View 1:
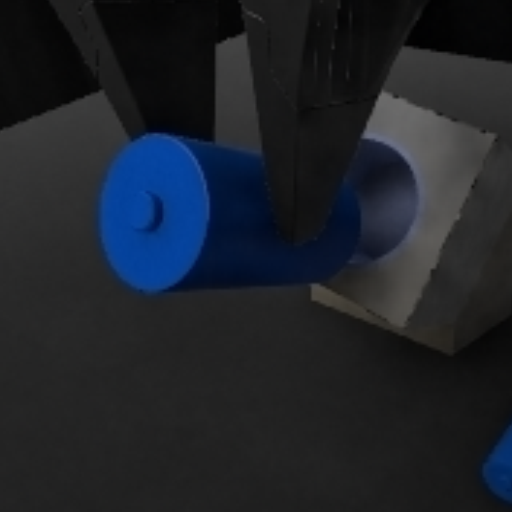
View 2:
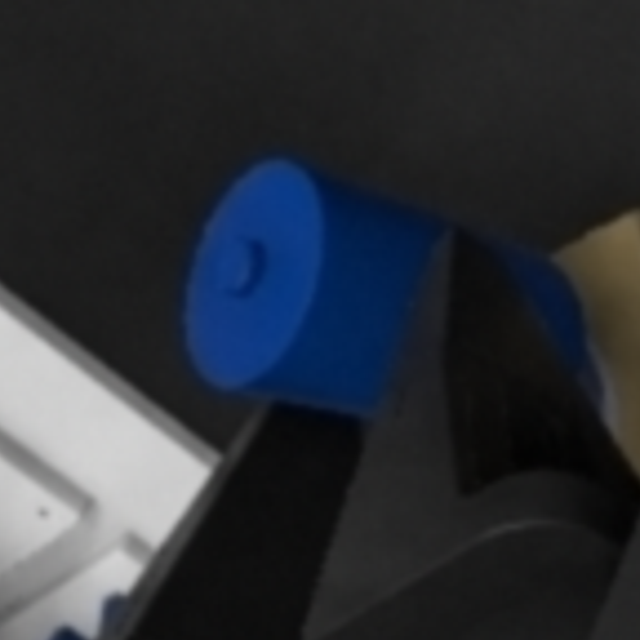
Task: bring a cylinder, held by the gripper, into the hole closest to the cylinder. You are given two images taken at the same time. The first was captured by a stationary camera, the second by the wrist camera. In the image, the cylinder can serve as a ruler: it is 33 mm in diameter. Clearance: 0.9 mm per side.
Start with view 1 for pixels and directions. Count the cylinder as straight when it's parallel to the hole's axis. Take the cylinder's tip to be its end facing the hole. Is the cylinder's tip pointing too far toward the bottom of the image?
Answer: No
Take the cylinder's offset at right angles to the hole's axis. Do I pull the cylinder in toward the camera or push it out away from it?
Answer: Pull it in toward the camera, 8.3 mm.
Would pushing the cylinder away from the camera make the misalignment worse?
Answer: Yes
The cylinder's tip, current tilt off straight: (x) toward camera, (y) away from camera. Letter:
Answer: x
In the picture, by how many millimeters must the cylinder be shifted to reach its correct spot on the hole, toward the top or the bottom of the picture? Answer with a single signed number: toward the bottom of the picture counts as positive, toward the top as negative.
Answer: -9.5 mm
